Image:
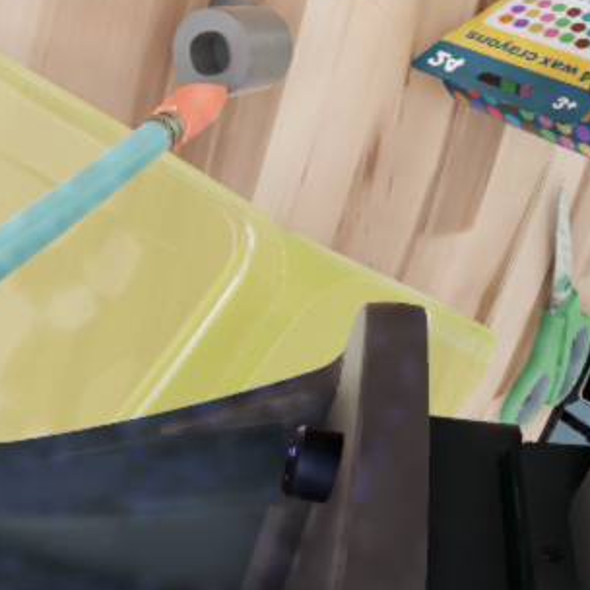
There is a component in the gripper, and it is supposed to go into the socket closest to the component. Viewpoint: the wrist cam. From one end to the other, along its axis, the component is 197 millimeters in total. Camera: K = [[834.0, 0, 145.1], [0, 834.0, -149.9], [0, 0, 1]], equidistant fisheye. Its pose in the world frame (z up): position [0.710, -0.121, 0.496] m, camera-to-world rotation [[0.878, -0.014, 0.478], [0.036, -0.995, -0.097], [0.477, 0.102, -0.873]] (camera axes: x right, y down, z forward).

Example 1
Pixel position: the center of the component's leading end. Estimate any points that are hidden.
[210, 92]

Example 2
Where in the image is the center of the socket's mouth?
[209, 53]

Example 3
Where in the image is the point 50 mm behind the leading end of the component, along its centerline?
[107, 174]

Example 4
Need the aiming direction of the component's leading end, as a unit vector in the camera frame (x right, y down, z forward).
[0.45, -0.05, 0.89]

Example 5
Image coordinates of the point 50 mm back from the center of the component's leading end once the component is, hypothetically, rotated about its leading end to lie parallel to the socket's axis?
[66, 118]

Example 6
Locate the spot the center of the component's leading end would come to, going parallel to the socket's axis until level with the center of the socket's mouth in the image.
[225, 90]

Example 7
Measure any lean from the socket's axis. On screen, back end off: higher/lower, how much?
Lower, 13°

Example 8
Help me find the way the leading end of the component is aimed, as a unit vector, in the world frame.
[0.82, -0.02, -0.57]

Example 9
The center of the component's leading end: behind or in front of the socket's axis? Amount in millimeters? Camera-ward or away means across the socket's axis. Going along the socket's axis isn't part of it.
in front, 3 mm

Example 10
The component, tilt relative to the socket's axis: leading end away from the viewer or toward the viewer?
away

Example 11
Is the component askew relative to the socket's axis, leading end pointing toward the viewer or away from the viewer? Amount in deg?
away, 8°

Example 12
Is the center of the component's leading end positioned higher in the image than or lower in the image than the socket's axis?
lower

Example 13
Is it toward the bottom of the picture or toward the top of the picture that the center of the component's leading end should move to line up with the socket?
up

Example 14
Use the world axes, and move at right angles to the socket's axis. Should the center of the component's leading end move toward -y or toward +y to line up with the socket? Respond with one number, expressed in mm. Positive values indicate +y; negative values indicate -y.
8

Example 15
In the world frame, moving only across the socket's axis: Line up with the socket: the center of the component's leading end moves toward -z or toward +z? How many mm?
-z, 6 mm

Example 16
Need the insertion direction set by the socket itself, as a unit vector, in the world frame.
[0.91, -0.18, -0.38]
